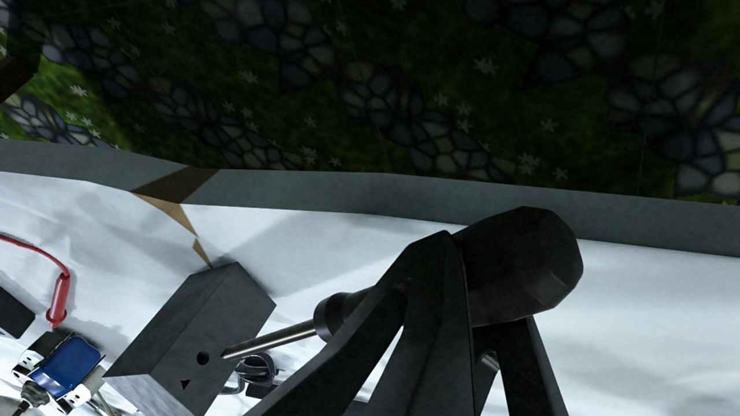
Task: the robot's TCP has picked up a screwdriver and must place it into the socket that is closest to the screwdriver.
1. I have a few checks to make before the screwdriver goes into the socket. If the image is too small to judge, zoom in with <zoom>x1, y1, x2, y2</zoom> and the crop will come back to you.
<zoom>170, 296, 290, 416</zoom>
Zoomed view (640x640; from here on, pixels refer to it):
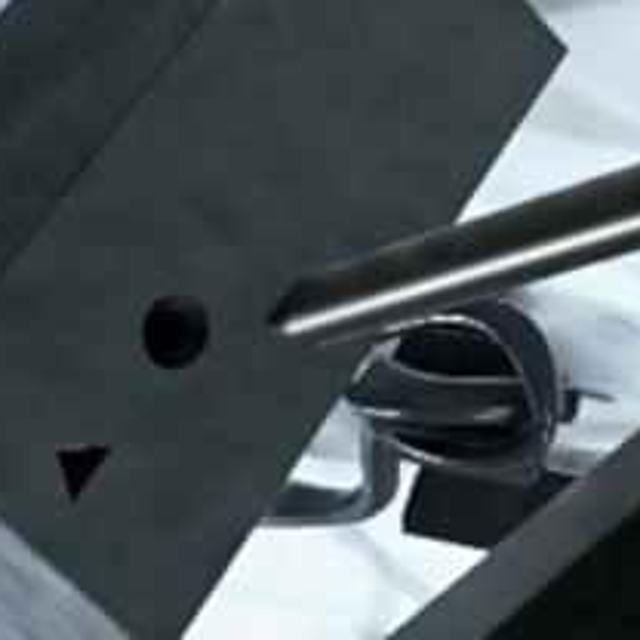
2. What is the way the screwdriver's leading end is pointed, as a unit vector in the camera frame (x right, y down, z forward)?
[-0.64, 0.34, 0.69]
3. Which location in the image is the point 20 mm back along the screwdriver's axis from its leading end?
(394, 284)
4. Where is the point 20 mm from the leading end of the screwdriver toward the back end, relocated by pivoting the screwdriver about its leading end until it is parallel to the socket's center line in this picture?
(429, 306)
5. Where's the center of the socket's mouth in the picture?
(175, 330)
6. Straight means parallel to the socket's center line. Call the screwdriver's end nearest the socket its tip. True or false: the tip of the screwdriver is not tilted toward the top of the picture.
True
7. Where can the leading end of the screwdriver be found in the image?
(277, 321)
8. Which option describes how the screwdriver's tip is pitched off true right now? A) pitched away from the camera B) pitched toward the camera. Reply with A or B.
A
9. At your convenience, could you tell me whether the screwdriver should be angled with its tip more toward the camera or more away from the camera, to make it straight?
Toward
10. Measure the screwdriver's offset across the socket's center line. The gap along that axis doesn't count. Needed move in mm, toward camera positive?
-2 mm
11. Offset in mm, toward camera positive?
2 mm
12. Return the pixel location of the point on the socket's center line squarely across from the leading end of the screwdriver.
(301, 317)
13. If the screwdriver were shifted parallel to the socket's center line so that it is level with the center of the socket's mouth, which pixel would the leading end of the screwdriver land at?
(151, 334)
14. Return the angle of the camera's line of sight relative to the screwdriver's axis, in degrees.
26
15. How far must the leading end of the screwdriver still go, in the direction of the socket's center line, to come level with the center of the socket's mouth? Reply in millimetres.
18 mm
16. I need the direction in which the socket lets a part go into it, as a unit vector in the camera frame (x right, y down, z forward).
[-0.76, 0.23, 0.61]
